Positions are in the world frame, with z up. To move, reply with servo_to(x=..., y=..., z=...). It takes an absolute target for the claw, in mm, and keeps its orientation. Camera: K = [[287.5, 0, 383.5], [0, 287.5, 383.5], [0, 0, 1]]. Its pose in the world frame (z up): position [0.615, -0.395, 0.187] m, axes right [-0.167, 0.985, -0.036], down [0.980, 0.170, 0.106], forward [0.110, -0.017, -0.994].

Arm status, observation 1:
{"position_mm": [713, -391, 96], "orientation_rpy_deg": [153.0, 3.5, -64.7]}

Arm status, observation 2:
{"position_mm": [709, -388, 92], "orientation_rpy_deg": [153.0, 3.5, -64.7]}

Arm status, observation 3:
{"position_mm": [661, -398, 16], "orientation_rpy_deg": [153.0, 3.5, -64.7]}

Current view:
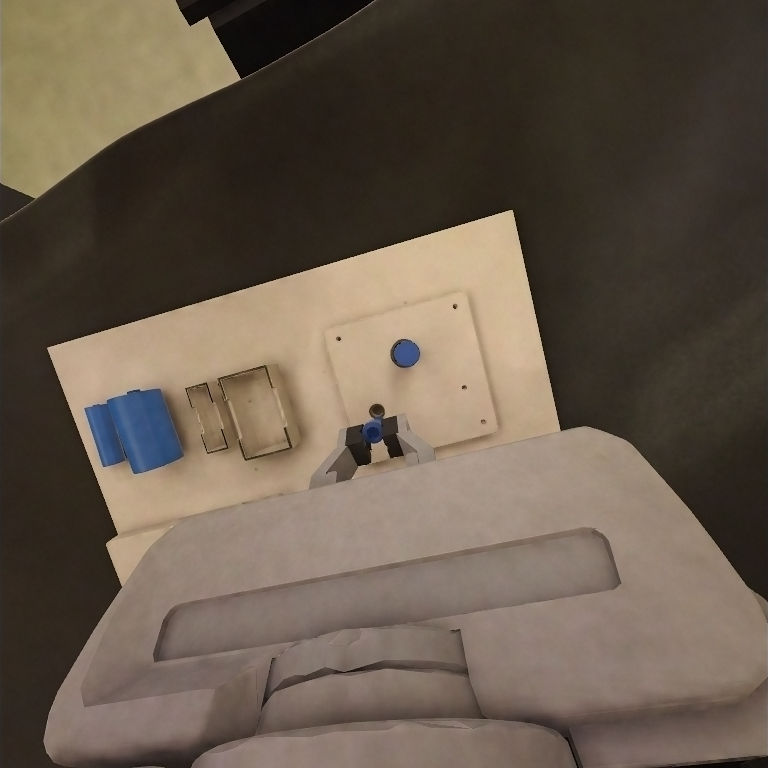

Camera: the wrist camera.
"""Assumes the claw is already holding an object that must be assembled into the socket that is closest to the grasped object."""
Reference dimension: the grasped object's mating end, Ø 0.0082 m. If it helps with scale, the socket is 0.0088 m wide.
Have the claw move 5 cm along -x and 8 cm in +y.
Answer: servo_to(x=611, y=-318, z=16)

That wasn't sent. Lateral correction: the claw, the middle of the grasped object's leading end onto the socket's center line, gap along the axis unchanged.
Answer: servo_to(x=661, y=-401, z=16)

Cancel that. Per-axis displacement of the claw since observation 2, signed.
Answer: [-48, -10, -76]
